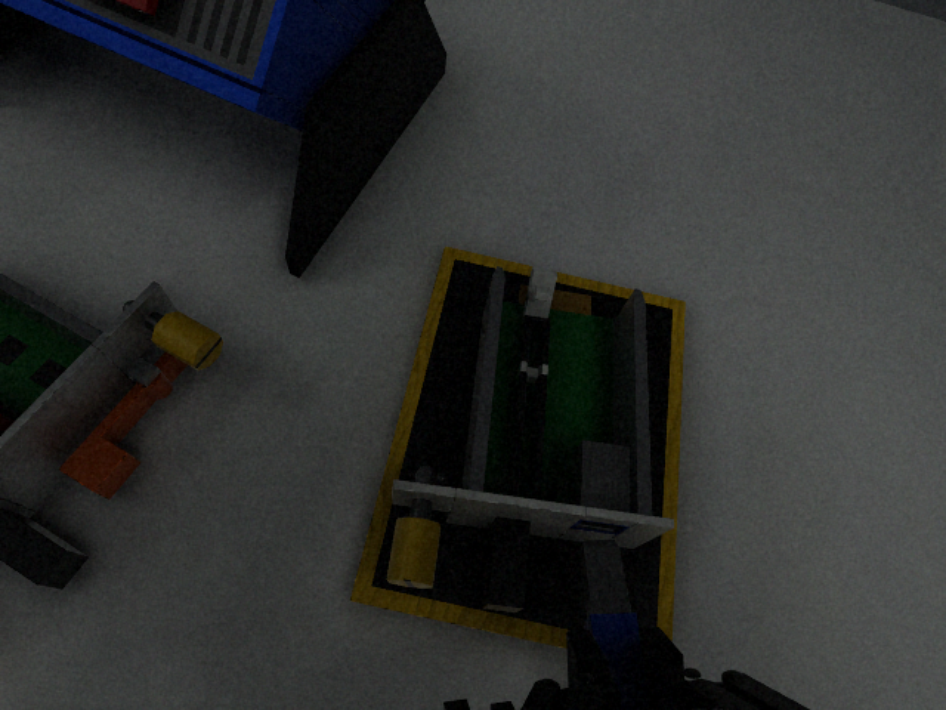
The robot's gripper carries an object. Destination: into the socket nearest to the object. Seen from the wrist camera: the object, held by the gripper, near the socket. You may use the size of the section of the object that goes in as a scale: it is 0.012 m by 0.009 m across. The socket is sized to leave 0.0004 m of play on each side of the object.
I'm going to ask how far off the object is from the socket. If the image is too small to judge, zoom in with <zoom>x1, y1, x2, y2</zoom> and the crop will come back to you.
<zoom>490, 490, 690, 690</zoom>
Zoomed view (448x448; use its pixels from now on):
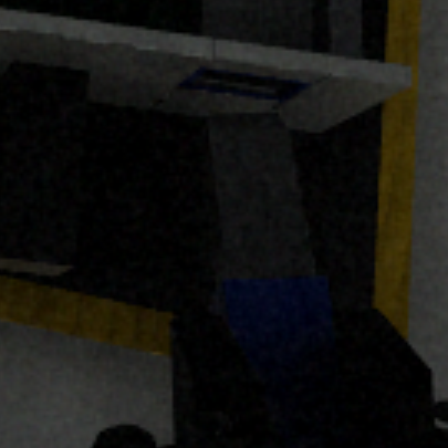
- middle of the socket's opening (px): (244, 85)
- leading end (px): (239, 120)
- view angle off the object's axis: 71.9°
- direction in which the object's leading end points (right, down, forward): [-0.03, -0.80, 0.59]
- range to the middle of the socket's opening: 21.5 cm
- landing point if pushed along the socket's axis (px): (240, 79)
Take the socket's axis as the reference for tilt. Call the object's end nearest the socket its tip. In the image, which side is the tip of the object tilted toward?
Left
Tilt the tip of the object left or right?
Right
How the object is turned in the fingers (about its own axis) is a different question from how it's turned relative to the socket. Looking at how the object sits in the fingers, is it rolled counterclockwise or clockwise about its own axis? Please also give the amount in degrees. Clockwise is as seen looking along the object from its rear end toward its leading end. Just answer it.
0.3° clockwise
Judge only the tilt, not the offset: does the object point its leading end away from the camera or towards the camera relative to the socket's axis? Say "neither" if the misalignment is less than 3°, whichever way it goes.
away
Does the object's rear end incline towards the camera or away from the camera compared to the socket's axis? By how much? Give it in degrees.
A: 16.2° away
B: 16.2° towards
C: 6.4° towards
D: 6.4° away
C
